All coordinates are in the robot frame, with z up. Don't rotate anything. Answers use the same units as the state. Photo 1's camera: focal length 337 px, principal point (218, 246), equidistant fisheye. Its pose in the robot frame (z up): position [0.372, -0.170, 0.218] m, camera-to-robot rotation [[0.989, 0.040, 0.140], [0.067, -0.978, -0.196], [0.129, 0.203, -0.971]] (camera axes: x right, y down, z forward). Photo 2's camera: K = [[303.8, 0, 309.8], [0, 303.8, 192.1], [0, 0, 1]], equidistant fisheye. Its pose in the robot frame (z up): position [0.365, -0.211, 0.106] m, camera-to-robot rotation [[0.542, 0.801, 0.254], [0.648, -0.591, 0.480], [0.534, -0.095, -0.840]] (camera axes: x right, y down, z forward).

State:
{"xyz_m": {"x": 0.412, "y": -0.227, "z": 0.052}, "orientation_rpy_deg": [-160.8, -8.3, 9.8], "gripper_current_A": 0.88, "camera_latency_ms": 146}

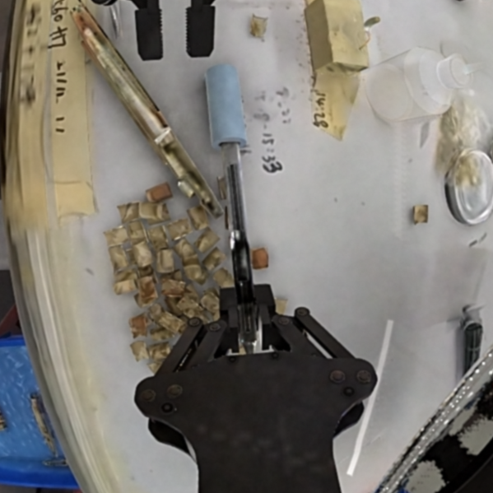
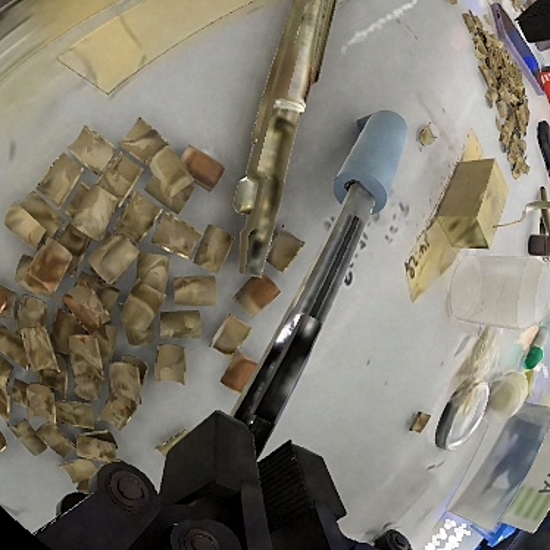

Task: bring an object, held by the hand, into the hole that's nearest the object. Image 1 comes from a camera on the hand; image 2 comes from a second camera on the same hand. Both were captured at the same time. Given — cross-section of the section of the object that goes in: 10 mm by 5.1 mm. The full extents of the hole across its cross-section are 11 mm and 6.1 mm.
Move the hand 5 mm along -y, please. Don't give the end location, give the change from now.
{"x": 0.000, "y": -0.005, "z": 0.000}
